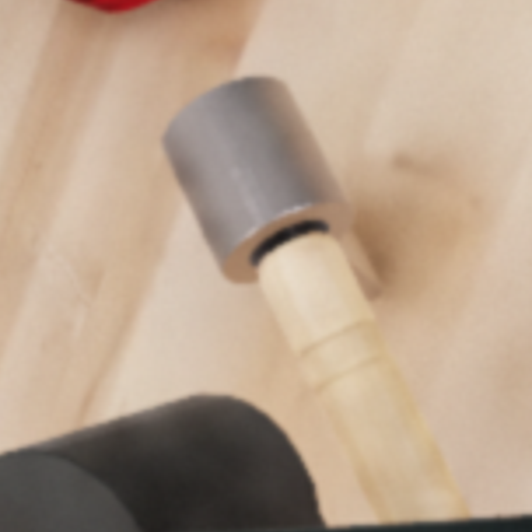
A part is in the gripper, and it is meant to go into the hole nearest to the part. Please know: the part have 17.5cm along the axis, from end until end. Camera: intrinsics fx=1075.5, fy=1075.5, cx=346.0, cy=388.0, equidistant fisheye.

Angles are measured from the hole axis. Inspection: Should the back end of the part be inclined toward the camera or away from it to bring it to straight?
The back end should be inclined 11° toward the camera.
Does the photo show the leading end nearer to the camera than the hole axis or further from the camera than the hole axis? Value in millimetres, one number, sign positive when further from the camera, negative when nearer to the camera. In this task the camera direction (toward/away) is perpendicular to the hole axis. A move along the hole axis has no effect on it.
-12.7
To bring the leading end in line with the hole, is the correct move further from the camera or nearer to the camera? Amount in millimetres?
12.7 mm further
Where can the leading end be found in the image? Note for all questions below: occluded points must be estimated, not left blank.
(289, 245)
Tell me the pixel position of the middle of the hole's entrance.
(289, 244)
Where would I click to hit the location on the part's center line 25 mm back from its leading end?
(348, 362)
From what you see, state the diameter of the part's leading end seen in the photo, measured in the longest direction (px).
77
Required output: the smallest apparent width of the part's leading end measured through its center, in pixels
14
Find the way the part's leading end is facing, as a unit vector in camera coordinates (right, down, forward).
[-0.45, -0.89, 0.04]
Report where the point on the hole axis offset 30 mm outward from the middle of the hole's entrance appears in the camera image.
(353, 372)
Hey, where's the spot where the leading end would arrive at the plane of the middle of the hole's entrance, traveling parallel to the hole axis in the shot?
(278, 222)
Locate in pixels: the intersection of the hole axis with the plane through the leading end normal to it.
(300, 265)
